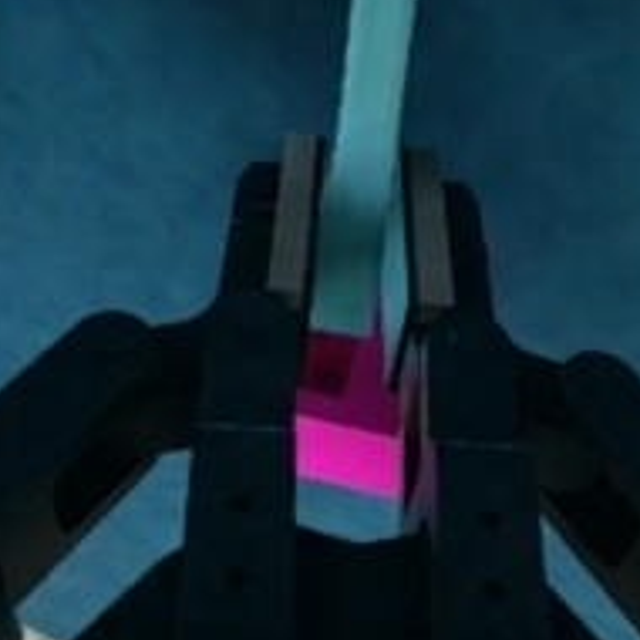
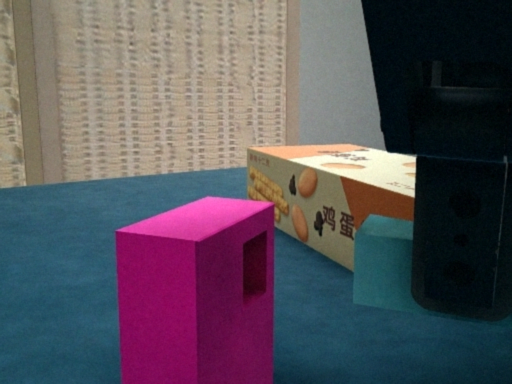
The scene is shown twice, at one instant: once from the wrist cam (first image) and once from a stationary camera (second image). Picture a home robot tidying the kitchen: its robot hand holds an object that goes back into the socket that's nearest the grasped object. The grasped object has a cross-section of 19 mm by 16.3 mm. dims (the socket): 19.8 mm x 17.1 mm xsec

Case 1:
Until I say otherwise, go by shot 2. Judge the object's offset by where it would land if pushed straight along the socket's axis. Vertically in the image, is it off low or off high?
High
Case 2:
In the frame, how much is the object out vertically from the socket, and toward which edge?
7.1 mm, toward the top edge
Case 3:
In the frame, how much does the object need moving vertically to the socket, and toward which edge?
7.1 mm, toward the bottom edge
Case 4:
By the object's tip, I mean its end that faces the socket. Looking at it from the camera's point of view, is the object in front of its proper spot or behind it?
front
